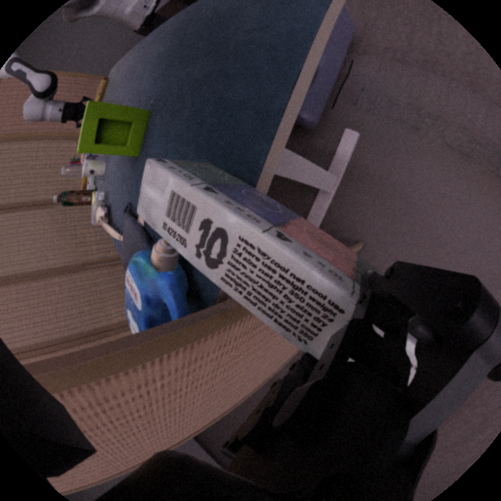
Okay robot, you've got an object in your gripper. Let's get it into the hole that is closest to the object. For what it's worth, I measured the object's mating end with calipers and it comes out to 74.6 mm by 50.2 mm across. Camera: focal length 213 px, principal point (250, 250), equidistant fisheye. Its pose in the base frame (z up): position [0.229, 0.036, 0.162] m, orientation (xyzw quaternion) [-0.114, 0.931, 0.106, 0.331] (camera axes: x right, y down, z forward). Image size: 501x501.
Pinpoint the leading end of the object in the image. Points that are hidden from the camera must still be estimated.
(172, 183)

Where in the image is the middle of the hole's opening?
(114, 132)

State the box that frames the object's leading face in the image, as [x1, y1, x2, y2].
[134, 157, 206, 212]

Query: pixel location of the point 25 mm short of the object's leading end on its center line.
(189, 195)

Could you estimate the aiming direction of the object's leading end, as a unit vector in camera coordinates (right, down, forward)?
[-0.78, -0.56, 0.27]

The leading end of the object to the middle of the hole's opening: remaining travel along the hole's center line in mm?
Can't tell exactly from nearly end-on: roughly 252 to 300 mm. A side view would help.

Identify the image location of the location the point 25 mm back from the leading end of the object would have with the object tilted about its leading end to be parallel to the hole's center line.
(185, 193)

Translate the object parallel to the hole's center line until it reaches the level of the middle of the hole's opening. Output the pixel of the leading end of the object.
(113, 142)

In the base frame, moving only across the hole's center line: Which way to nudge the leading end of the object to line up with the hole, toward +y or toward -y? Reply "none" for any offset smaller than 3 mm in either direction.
-y

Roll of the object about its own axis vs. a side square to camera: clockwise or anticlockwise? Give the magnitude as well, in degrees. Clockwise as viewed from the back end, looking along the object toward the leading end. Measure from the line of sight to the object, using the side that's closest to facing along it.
Anticlockwise, 26°

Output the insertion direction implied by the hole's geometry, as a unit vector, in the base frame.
[0.96, -0.27, 0.00]

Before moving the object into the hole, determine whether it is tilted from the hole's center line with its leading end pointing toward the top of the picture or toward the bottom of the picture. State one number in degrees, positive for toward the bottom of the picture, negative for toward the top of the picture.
-11

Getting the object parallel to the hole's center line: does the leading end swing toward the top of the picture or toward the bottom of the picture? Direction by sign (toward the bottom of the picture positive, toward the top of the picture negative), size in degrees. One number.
11

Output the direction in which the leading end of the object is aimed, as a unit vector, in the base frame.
[0.91, -0.35, 0.22]

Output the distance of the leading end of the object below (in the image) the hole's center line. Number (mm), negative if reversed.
20

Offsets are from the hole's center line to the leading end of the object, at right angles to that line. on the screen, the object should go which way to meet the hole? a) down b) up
b

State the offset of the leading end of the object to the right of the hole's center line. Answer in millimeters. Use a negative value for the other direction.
-7

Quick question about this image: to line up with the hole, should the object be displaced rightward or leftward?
It should be displaced rightward.

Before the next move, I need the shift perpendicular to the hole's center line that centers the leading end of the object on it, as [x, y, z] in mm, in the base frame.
[-5.5, -19.9, 3.3]
